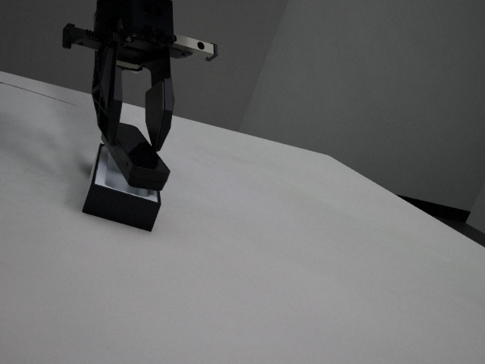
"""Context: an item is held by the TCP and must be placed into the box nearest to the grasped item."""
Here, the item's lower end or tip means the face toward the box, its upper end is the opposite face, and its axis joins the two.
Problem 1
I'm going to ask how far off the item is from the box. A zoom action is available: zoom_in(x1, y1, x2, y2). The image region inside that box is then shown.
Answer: zoom_in(90, 130, 200, 240)
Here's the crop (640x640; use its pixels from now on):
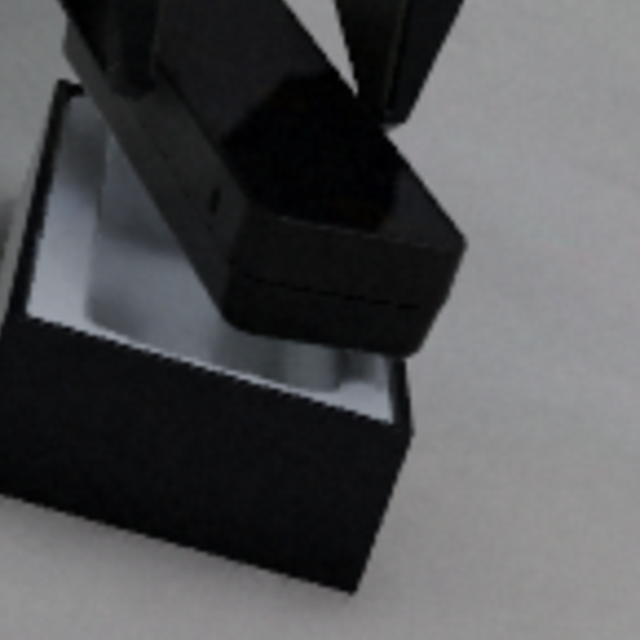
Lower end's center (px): x=228, y=198
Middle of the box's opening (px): x=219, y=237
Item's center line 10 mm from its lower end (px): x=251, y=125
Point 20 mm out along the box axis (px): x=269, y=89
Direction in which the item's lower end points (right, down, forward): [-0.35, 0.89, 0.30]
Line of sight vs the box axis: 74°
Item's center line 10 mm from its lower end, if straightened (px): x=253, y=124
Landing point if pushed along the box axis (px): x=214, y=237

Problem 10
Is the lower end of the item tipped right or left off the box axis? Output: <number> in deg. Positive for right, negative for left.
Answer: 1

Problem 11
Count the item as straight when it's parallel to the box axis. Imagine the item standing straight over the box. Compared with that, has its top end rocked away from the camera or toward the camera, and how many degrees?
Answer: Toward the camera, 4 degrees.

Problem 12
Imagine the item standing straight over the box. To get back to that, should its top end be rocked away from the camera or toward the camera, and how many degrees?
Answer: Away from the camera, 4 degrees.

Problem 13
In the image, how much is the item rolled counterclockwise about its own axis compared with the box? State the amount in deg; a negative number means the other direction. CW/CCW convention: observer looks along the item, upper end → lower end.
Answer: 18
